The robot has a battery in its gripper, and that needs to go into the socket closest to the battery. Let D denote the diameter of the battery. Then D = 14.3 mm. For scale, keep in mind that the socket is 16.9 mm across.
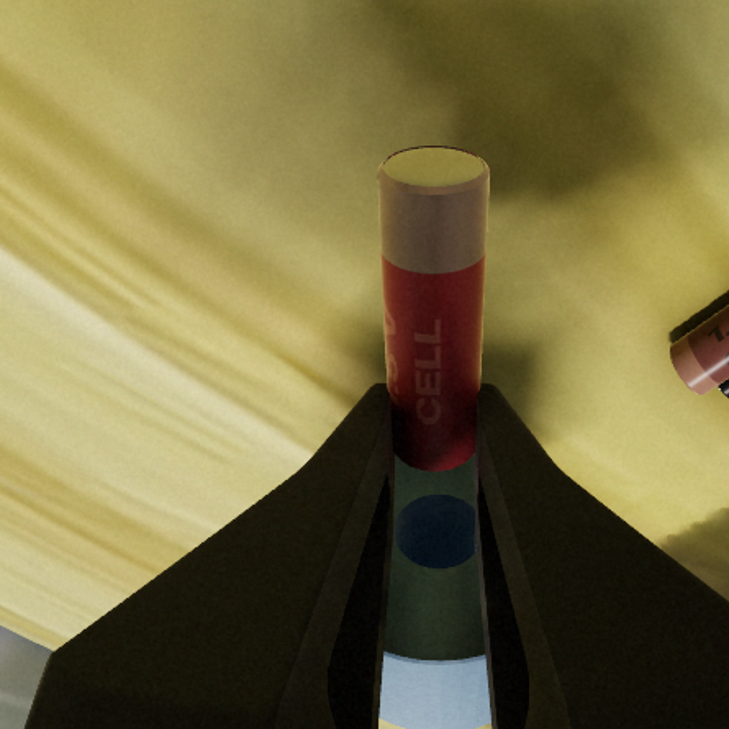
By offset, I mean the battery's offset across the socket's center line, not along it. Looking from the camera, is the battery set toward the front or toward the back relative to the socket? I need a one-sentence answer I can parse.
It is set toward the back.
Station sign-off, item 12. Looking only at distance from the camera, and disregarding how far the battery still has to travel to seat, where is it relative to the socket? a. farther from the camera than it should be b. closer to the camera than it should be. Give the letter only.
a
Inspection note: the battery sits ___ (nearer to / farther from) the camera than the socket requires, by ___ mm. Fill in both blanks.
Farther from, 1.9 mm
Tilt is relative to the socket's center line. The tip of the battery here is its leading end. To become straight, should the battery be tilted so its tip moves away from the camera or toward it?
It should be tilted so its tip moves away from the camera.
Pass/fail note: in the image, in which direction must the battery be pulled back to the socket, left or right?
Right
